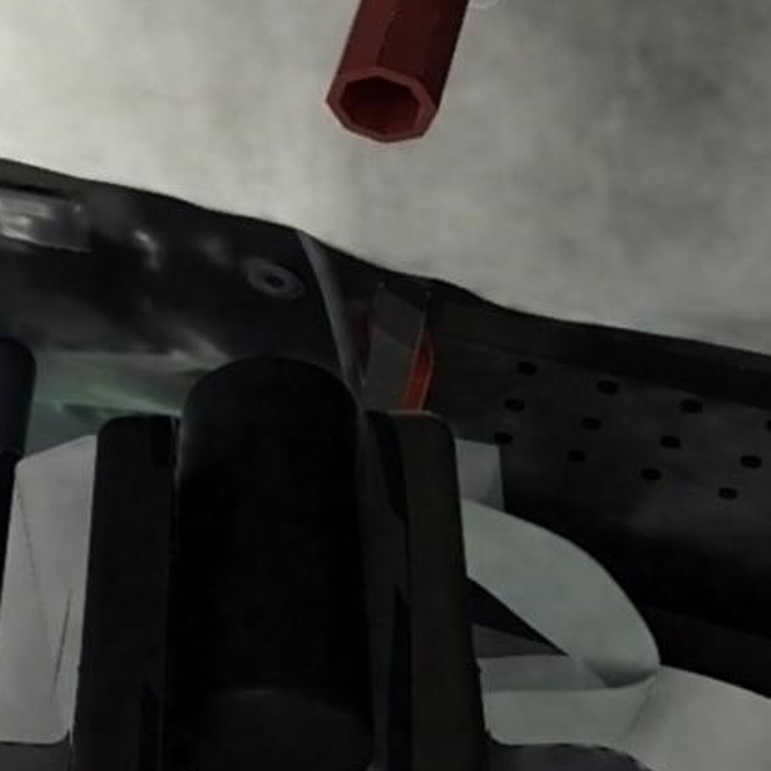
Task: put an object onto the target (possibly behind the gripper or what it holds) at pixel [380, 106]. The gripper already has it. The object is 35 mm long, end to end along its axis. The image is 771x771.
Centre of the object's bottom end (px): [269, 416]
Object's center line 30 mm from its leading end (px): [269, 694]
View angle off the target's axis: 49.6 degrees
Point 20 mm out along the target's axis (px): [337, 247]
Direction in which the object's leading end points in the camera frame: [0.08, -0.69, 0.72]
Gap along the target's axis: 42 mm
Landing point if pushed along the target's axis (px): [371, 90]

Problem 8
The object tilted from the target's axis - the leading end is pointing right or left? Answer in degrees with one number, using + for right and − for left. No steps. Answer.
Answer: -12.9

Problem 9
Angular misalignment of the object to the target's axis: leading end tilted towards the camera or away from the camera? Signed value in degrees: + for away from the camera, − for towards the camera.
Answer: 17.8

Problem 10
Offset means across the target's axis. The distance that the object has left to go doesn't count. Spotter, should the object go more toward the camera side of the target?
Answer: No

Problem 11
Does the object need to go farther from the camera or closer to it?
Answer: Farther from the camera, by 2 mm.

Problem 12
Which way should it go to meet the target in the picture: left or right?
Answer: Right
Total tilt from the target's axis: 21.8 degrees
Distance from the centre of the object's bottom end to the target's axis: 3 mm
